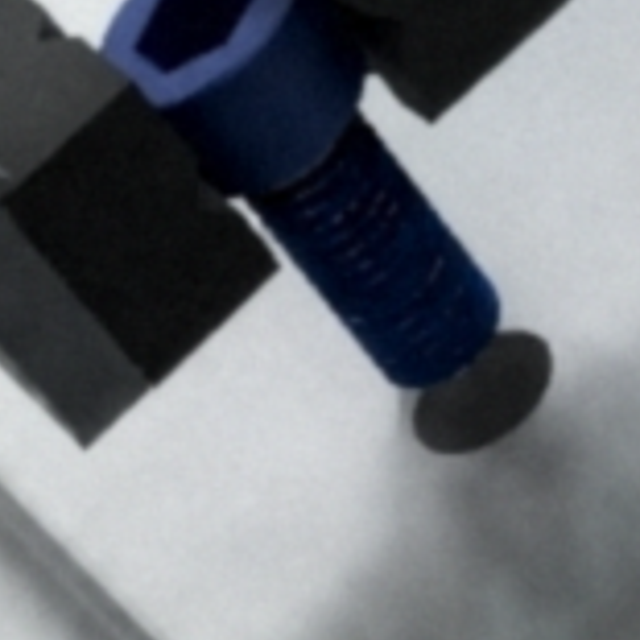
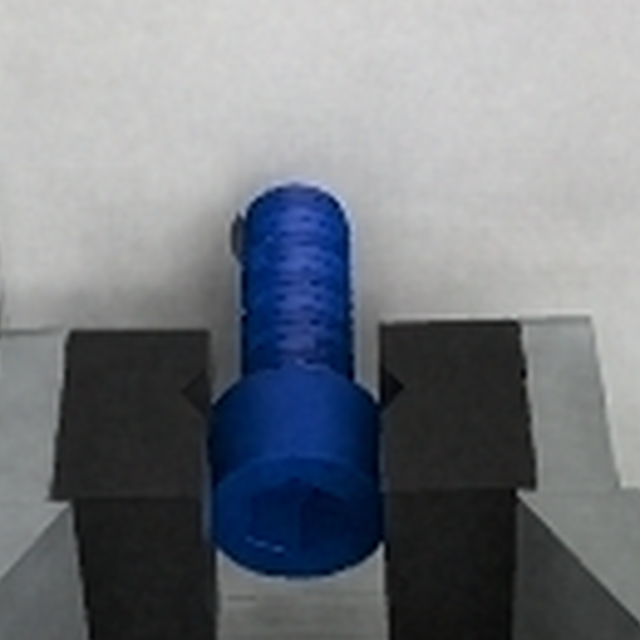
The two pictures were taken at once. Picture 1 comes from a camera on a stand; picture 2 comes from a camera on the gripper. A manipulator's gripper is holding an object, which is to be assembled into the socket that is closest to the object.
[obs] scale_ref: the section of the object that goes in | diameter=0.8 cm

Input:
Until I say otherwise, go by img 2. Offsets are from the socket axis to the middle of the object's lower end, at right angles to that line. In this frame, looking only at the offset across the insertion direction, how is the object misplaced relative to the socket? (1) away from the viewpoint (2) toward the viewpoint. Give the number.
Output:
2
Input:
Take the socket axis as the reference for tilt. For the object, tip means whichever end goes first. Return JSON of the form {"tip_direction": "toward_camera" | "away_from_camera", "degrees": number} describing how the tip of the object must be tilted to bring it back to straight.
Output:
{"tip_direction": "away_from_camera", "degrees": 4}
